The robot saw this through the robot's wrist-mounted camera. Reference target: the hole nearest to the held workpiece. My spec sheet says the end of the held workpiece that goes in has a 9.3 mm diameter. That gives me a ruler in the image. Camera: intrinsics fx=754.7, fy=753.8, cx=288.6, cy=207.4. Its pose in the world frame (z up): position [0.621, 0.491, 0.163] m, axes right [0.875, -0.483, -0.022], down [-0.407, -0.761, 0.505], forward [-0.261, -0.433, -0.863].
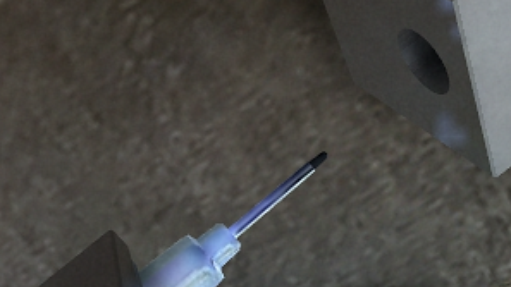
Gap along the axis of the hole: 21.9 mm
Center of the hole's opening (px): (423, 62)
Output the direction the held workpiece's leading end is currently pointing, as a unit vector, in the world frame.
[0.90, 0.09, -0.42]
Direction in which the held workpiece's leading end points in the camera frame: [0.76, -0.65, 0.09]
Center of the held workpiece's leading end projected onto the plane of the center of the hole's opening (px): (436, 72)
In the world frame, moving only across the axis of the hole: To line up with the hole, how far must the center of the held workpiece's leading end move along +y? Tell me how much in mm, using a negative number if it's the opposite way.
+1.6
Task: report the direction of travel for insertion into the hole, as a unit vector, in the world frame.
[0.90, 0.00, -0.44]
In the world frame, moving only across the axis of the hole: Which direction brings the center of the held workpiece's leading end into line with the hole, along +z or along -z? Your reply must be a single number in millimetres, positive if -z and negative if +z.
+2.6
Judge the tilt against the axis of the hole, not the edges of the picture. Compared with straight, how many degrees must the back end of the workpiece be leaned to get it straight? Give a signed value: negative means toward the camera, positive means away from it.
-3°
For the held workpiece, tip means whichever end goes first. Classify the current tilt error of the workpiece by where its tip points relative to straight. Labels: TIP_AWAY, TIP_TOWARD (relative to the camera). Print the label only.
TIP_TOWARD
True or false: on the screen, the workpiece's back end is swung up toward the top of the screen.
False
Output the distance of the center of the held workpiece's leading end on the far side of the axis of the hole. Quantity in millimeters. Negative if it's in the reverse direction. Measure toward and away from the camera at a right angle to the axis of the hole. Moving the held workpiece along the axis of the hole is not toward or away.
-2.1
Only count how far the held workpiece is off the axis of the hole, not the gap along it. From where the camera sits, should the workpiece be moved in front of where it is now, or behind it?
behind
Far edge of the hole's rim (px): (411, 71)
